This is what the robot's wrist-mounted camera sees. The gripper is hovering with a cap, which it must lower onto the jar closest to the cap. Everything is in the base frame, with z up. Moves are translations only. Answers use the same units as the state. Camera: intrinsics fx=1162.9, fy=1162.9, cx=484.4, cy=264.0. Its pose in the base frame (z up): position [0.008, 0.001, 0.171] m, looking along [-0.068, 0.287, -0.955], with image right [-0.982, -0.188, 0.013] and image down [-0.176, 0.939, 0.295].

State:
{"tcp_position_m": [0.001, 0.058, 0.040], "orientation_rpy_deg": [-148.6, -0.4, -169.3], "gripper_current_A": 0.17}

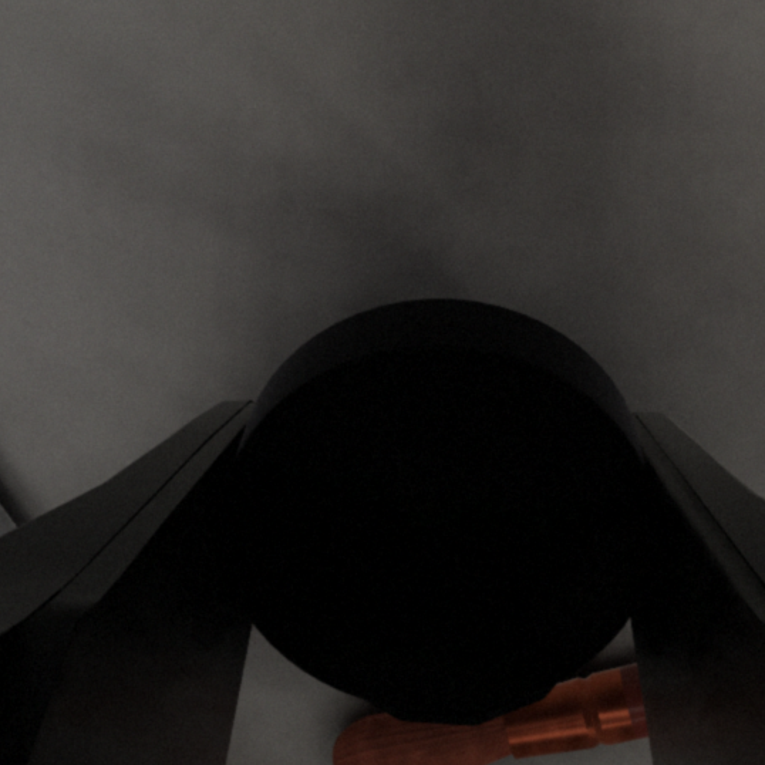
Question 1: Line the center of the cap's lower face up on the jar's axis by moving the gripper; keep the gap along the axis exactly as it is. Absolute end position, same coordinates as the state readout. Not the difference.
[-0.005, 0.085, 0.040]
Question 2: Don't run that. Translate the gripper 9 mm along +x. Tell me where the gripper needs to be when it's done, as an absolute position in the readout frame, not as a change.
[0.010, 0.058, 0.040]
